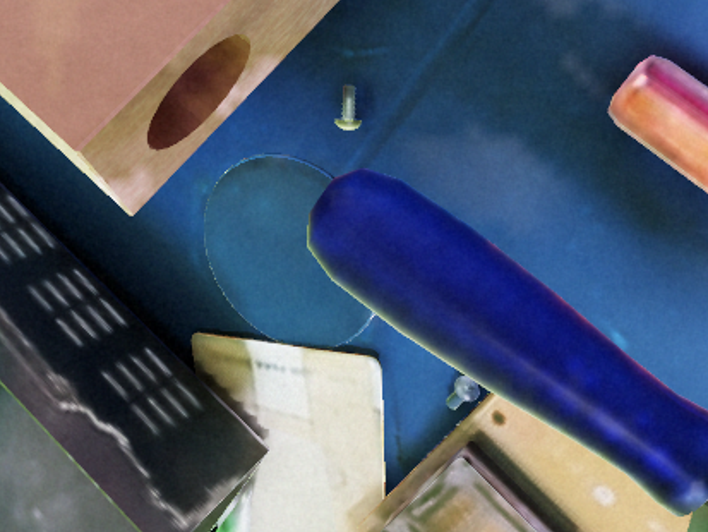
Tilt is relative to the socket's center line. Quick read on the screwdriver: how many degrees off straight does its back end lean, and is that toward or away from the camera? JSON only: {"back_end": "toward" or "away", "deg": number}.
{"back_end": "away", "deg": 8}

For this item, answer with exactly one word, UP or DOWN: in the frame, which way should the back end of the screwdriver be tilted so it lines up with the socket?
DOWN

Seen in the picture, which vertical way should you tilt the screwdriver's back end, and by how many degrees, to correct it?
Down, 5°
